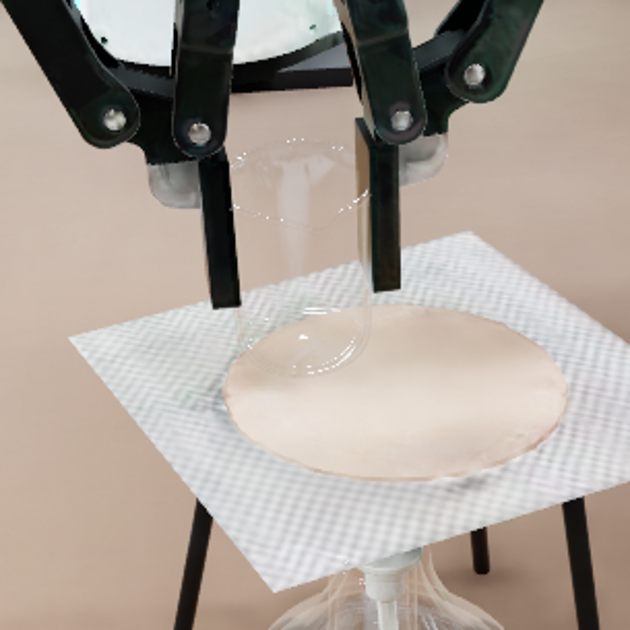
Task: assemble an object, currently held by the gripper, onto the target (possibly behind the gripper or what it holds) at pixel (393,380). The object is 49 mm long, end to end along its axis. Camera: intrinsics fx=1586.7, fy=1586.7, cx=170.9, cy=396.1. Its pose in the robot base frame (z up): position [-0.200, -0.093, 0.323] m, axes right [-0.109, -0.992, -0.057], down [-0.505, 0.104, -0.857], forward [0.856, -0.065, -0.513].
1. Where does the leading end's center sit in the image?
[304, 346]
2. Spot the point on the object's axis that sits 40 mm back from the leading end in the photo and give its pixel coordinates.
[297, 211]
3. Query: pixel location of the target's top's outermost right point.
[567, 380]
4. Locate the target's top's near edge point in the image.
[398, 475]
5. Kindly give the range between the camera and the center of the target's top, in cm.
40.0 cm
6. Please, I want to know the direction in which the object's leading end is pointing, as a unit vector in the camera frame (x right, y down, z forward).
[0.09, 0.80, 0.60]
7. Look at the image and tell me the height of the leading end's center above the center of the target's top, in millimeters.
4.2 mm
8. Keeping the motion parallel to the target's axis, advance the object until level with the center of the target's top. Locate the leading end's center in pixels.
[304, 361]
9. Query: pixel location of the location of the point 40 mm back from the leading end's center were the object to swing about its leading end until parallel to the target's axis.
[302, 202]
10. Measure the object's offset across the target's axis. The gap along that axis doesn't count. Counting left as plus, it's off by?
22.4 mm
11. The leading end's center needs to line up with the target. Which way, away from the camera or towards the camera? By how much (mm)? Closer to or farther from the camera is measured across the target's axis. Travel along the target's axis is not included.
towards, 9.7 mm
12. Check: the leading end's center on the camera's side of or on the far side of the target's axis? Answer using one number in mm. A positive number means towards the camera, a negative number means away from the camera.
-9.7
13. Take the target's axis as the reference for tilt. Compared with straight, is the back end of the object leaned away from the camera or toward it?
Toward the camera
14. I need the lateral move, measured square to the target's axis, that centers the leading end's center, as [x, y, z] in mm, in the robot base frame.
[-14.1, -20.0, 0.0]
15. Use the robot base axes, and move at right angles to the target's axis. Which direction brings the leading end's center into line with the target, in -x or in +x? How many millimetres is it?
-x, 14.1 mm
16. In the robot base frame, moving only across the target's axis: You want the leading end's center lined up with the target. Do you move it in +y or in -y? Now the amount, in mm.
-y, 20.0 mm
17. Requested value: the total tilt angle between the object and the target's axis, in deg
6°
